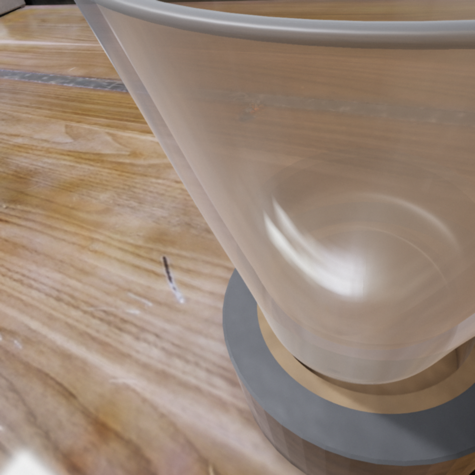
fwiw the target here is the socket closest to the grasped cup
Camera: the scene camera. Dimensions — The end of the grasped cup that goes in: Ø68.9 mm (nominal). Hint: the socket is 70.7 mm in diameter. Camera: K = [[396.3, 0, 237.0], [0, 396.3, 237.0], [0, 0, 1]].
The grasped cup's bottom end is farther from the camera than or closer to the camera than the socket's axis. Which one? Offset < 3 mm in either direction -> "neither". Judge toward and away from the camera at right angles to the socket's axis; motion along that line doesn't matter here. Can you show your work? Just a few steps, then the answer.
Lower end at (355, 294), socket at (367, 299)
Gap along the axis ≈ 15.6 mm
Pushed straight in, it lands at (353, 320)
Its miss has a component of 22.9 px closer to the camera
Scale that way ≈ 2.33 px/mm
Offset = 22.9 / 2.33 = 9.8 mm
Final answer: Closer
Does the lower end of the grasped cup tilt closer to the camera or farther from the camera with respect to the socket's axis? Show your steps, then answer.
If it were straight, the grasped cup would be seen about 36° from end-on
It's seen about 31° from end-on
Its top leans 36 - 31 = 5° closer to the camera, so its lower end points farther from the camera
Final answer: Farther
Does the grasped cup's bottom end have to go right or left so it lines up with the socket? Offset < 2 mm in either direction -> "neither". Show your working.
Lower end at (355, 294), socket at (367, 299)
Gap along the axis ≈ 15.6 mm
Pushed straight in, it lands at (353, 320)
Its miss has a component of 12.8 px left
Scale that way ≈ 2.93 px/mm
Offset = 12.8 / 2.93 = 4.4 mm
Final answer: Right
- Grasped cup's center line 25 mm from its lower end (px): (362, 248)
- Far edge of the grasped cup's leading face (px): (362, 225)
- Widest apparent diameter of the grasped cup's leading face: 193 px
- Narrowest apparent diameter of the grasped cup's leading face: 159 px
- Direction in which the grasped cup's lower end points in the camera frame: [0.14, 0.62, 0.77]
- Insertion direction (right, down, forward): [0.17, 0.69, 0.70]
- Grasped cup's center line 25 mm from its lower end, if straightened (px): (358, 241)
